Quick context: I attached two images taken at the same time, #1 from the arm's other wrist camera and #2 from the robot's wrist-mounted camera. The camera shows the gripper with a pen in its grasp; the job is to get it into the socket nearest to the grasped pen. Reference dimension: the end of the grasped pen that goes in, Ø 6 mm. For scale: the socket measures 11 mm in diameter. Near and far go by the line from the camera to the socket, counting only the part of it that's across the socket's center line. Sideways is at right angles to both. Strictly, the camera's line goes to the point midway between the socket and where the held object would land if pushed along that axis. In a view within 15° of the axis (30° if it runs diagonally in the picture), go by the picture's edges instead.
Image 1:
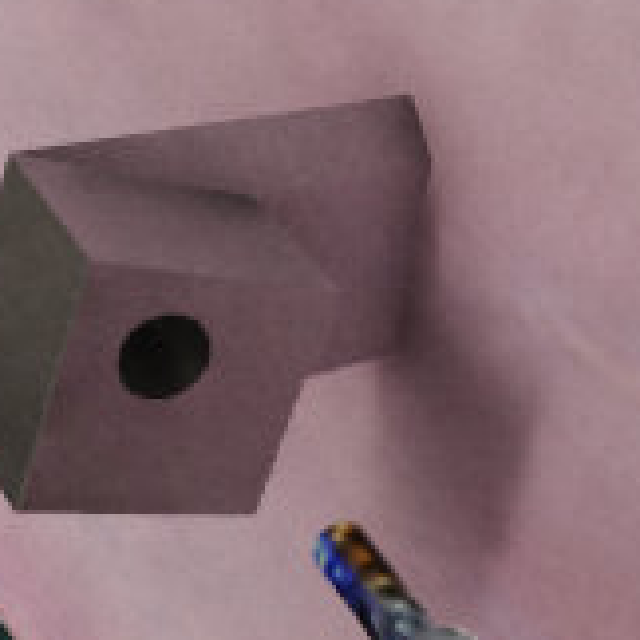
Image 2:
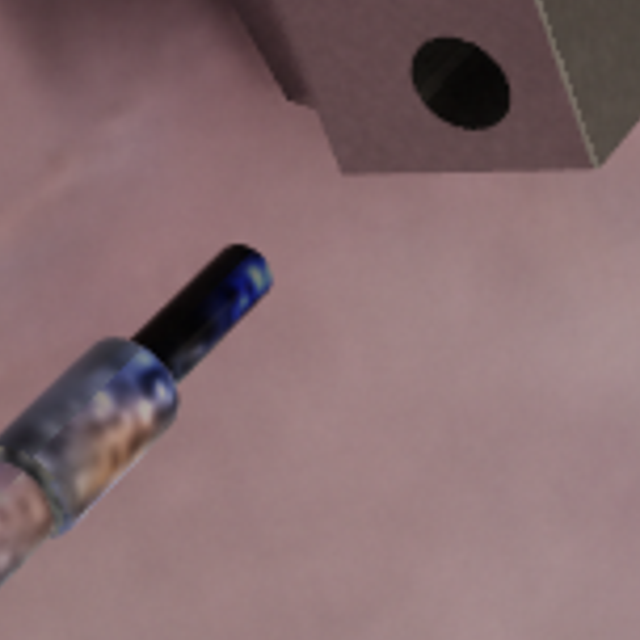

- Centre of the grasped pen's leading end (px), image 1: (335, 540)
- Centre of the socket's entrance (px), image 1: (164, 357)
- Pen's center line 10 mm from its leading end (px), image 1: (381, 601)
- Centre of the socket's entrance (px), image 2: (460, 83)
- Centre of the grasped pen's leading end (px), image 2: (250, 265)
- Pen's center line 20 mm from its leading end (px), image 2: (132, 383)
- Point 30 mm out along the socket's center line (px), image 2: (309, 245)
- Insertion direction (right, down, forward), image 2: [0.63, -0.53, 0.56]
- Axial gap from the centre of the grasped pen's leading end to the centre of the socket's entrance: 34 mm
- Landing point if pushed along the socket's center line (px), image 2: (424, 81)
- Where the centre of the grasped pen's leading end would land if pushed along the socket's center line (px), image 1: (196, 363)
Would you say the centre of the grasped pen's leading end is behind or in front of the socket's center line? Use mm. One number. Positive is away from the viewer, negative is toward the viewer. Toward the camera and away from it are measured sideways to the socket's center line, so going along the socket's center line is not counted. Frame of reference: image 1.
+3
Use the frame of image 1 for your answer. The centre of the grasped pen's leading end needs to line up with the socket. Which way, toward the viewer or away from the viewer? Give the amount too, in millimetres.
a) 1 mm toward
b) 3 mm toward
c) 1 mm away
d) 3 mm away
b
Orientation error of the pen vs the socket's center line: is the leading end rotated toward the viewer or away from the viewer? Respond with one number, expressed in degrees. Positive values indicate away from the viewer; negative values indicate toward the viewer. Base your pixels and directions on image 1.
-1
